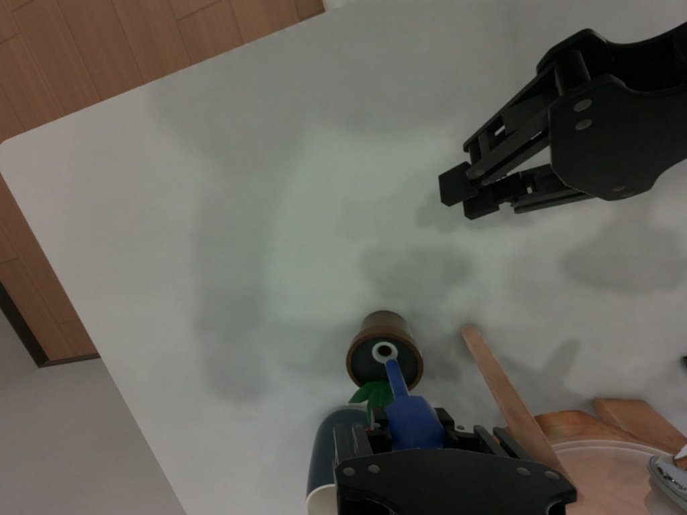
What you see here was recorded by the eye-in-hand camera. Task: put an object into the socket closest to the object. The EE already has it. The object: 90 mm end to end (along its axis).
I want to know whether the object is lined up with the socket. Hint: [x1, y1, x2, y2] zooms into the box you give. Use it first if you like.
[340, 320, 440, 420]
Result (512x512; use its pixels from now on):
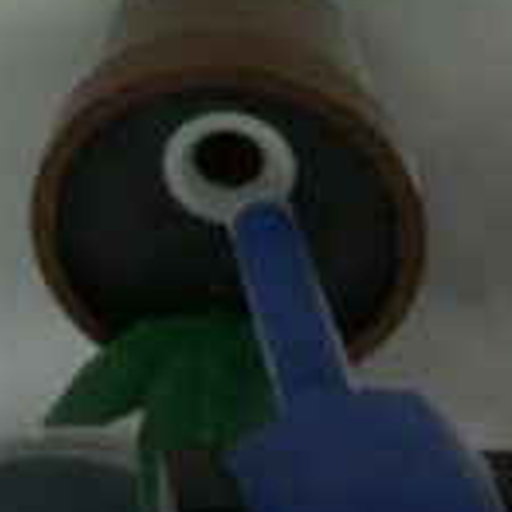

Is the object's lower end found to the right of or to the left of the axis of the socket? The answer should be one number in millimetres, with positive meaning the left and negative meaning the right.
-5

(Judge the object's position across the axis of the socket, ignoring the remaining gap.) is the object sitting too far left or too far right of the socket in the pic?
too far right

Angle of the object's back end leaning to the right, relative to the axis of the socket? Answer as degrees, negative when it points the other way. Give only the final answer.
10

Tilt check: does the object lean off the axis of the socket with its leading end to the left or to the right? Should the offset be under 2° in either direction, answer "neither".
left

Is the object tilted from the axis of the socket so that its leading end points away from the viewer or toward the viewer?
away

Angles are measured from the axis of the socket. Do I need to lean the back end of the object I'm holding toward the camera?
No.

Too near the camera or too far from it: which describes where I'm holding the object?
Too far from it.

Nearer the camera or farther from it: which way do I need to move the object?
Nearer the camera.
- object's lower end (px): (256, 205)
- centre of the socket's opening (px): (228, 168)
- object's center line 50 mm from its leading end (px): (322, 413)
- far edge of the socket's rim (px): (228, 206)
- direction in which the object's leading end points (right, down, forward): [-0.01, -0.19, 0.98]
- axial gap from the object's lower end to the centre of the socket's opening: 4 mm
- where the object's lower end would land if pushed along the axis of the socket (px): (255, 191)
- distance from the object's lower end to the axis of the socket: 6 mm
